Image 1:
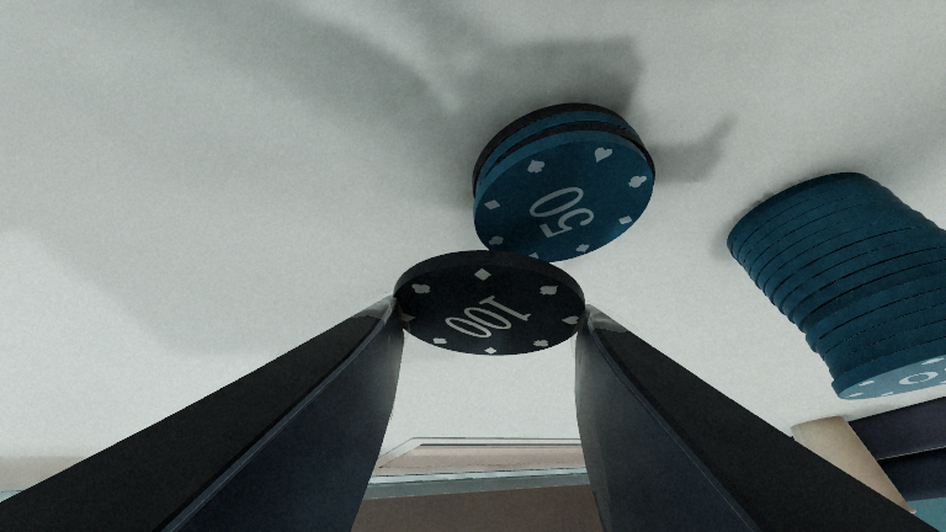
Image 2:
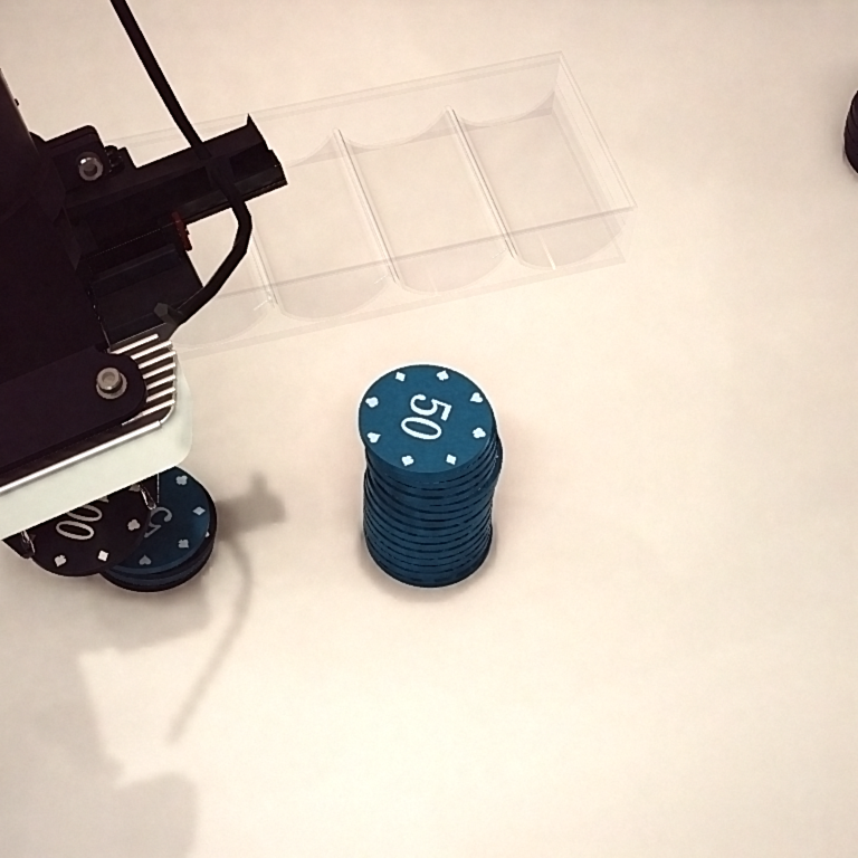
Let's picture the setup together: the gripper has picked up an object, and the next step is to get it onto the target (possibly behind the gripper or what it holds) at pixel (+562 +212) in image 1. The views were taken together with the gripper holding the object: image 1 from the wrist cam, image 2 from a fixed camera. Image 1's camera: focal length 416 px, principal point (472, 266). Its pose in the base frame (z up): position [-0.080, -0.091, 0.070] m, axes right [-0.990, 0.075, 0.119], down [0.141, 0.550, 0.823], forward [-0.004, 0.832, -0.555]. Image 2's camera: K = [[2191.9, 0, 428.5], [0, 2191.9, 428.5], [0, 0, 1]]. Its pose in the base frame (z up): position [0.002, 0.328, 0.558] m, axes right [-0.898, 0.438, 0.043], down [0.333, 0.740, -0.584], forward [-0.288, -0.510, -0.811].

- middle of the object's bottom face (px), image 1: (487, 305)
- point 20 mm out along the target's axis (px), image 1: (587, 292)
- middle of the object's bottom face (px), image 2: (85, 517)
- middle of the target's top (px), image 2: (144, 513)
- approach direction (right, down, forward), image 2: [-0.04, 0.58, 0.81]
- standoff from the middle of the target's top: 17.0 mm
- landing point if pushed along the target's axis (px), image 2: (90, 549)
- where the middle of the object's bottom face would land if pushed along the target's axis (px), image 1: (477, 239)
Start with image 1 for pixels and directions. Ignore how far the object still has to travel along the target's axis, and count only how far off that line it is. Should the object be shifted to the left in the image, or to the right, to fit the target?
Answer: It should be shifted to the right.
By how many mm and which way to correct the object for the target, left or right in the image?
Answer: 19.6 mm right
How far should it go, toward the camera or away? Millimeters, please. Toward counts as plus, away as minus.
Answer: +2.2 mm
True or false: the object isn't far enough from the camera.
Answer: False
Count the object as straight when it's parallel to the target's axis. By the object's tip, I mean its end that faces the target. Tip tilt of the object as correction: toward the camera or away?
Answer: As correction, the tip should be tilted 3° toward the camera.
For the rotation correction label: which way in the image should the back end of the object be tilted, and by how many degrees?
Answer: Right, 10°
